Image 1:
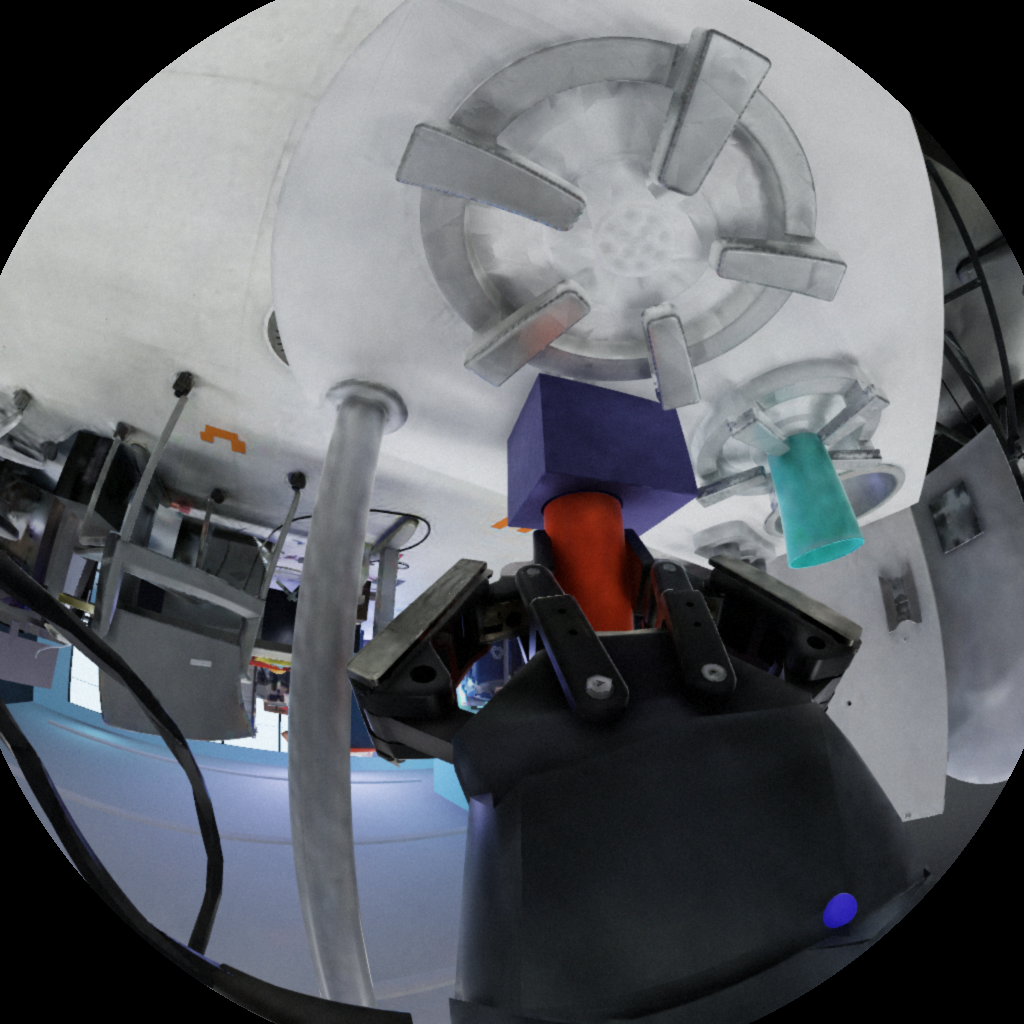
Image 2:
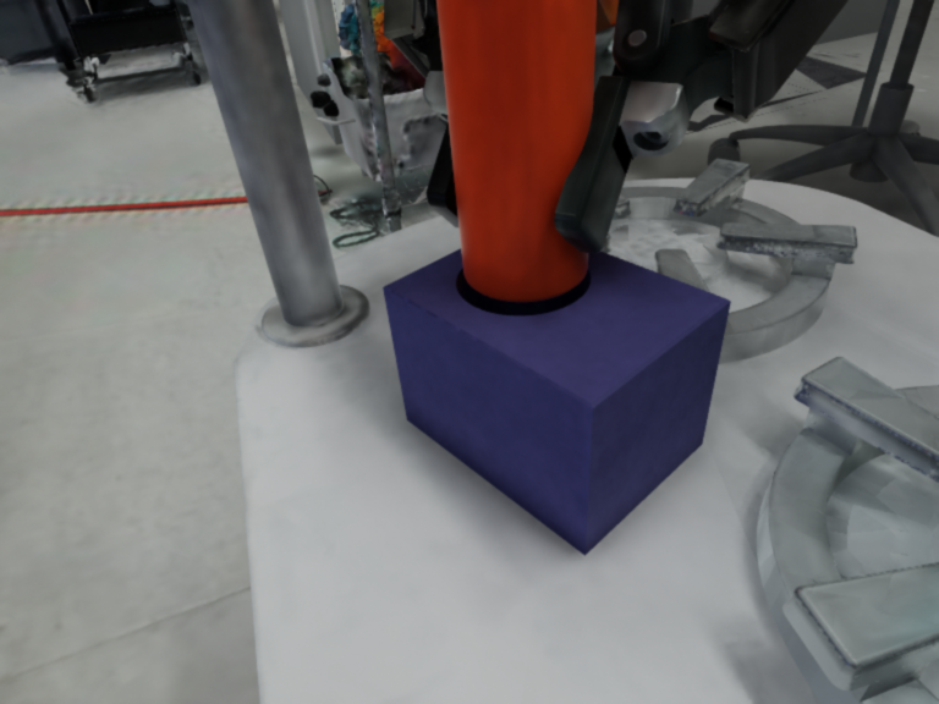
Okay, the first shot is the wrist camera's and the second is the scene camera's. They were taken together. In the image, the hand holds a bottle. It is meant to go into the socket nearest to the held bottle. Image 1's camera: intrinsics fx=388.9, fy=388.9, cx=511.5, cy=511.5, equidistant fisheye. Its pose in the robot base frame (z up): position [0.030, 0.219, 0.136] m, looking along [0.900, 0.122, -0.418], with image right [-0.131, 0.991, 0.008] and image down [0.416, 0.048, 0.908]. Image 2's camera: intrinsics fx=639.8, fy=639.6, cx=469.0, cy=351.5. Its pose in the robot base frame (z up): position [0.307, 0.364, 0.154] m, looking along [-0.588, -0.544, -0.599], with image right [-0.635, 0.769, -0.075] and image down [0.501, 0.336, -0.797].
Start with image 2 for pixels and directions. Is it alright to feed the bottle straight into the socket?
No. Move the bottle 3 mm towards the camera. Then slide it straight in.
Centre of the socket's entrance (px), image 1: (582, 509)
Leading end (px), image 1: (582, 508)
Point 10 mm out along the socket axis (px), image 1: (584, 529)
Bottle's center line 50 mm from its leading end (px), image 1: (590, 620)
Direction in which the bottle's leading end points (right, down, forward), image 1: [0.00, -0.91, 0.41]
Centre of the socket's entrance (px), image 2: (522, 278)
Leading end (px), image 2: (525, 270)
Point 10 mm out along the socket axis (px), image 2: (521, 246)
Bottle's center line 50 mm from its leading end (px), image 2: (518, 85)
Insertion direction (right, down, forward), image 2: [0.08, 0.80, 0.60]
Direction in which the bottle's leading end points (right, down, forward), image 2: [0.08, 0.79, 0.60]
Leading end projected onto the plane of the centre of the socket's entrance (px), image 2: (525, 273)
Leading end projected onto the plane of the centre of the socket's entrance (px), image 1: (582, 506)
